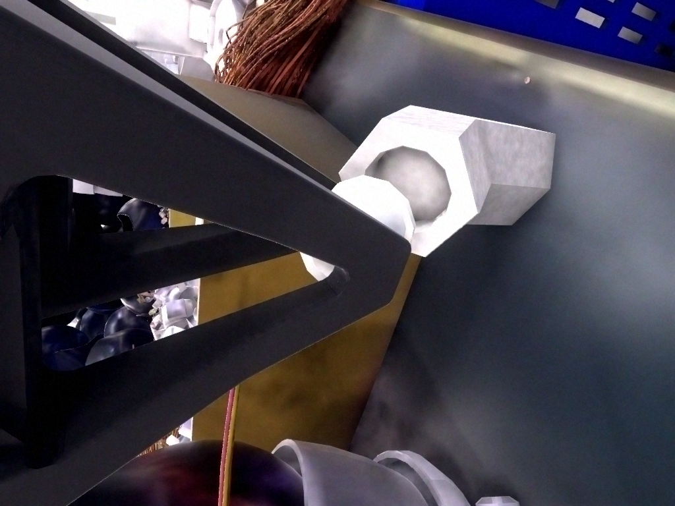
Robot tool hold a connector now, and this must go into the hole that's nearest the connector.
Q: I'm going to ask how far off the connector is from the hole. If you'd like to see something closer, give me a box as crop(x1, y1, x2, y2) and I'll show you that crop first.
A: crop(260, 20, 500, 260)
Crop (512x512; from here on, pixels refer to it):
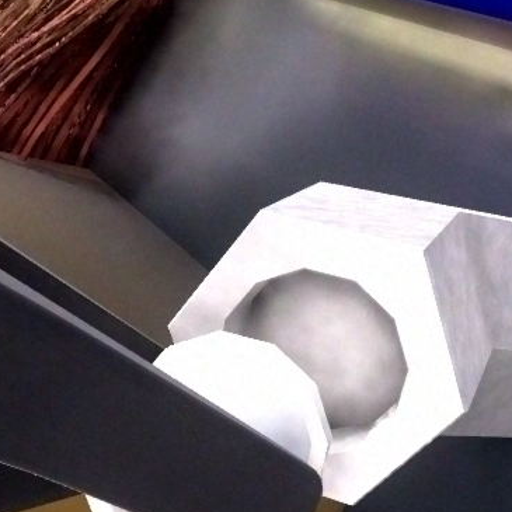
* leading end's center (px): (228, 433)
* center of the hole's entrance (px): (308, 367)
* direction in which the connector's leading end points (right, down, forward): [0.36, -0.40, 0.84]
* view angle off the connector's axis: 27°
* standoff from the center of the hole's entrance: 17.0 mm
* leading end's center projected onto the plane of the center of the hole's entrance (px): (275, 386)
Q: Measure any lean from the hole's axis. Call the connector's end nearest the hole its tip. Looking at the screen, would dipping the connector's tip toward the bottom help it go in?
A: No
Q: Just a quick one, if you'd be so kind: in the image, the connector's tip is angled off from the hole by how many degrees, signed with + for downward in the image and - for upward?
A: +2°
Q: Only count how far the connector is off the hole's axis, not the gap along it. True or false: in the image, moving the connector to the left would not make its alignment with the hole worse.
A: False
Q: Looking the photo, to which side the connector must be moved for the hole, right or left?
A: Right
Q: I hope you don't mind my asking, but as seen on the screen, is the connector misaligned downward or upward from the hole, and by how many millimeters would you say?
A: Downward, 3.2 mm
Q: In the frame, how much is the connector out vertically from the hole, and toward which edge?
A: 3.2 mm, toward the bottom edge
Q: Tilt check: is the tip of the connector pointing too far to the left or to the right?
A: left
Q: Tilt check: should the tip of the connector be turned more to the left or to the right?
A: right
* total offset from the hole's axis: 5.3 mm
